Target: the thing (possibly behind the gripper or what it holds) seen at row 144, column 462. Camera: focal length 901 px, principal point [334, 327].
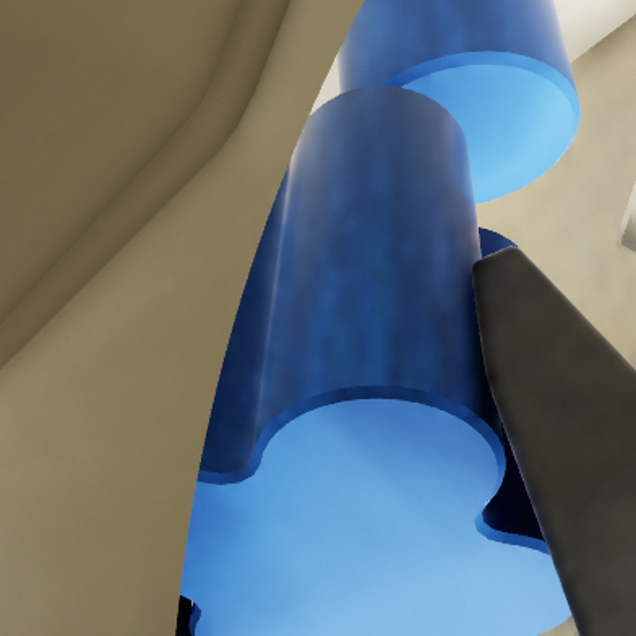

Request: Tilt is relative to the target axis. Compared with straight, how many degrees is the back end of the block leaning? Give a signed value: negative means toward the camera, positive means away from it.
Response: -18.8°

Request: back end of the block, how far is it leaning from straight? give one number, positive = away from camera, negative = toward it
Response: -18.8°

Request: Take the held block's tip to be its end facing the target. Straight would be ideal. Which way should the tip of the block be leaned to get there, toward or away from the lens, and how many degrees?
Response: Toward the lens, 18.8°

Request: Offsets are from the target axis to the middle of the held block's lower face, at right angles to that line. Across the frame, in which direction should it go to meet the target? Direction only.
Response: right

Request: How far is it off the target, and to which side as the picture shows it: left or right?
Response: 15.5 mm to the left

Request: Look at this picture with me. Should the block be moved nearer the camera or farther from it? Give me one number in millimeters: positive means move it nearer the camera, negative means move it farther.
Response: -4.6 mm

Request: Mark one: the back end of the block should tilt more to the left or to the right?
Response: right

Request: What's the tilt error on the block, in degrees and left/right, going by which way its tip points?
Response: 3.4° right

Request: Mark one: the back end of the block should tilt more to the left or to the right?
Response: right
